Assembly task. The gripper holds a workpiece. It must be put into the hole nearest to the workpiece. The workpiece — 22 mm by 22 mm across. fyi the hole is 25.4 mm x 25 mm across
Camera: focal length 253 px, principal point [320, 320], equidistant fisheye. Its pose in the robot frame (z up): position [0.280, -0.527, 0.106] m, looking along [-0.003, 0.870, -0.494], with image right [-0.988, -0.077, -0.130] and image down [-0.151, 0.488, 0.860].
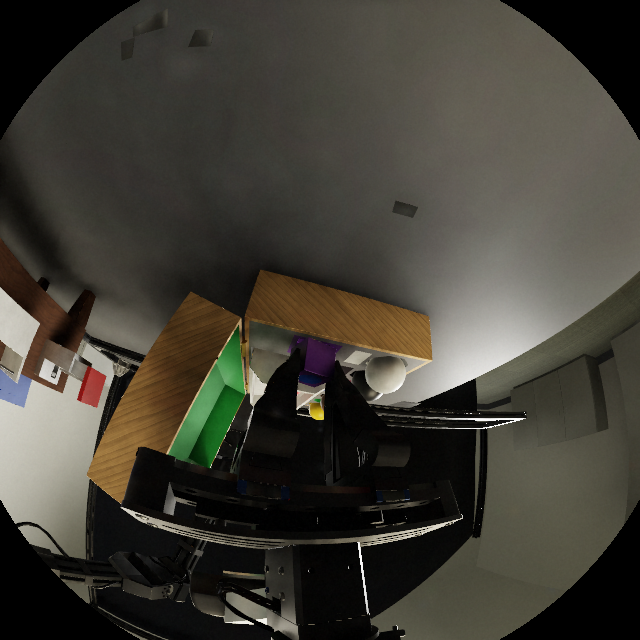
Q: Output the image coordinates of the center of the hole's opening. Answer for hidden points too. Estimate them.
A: [313, 349]

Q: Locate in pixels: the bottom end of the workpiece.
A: [313, 348]

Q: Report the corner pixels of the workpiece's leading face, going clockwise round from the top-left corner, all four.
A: [290, 348], [308, 336], [336, 348], [317, 358]

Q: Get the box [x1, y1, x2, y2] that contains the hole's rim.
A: [292, 338, 336, 359]

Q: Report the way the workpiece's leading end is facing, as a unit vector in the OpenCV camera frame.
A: [0.09, -0.82, 0.57]

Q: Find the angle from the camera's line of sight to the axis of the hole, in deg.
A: 67

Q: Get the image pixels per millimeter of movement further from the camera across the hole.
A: 0.6

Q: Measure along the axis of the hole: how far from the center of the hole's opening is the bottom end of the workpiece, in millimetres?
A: 2.0 mm

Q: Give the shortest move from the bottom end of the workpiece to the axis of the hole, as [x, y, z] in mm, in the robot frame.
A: [0.1, 6.6, 0.0]

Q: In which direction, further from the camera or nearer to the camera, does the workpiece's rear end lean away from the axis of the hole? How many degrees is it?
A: 5° nearer

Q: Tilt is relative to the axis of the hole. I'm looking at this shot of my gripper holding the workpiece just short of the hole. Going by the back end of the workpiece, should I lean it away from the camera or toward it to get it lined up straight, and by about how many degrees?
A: Away from the camera, 5°

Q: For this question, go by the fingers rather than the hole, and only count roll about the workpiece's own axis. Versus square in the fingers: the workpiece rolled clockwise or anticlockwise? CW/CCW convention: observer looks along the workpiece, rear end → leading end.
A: clockwise

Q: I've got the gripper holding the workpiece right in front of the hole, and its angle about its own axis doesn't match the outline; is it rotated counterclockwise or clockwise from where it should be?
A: It's rotated 18° clockwise from where it should be.

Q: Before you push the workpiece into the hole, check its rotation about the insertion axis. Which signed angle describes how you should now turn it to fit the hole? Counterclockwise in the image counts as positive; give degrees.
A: +18°

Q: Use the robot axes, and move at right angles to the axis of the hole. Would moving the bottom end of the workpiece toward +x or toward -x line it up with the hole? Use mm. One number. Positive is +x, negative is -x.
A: 0.1

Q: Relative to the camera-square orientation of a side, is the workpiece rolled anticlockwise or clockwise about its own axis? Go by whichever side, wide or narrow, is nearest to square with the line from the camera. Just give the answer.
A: clockwise

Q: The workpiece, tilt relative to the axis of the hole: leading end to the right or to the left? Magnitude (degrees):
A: 2° left

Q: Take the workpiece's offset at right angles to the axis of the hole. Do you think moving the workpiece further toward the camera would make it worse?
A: Yes

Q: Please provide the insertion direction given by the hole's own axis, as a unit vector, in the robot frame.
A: [0.00, 0.00, -1.00]

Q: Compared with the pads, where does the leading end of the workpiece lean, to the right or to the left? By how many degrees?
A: 0°

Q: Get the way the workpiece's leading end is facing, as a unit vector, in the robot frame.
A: [0.03, 0.09, -1.00]
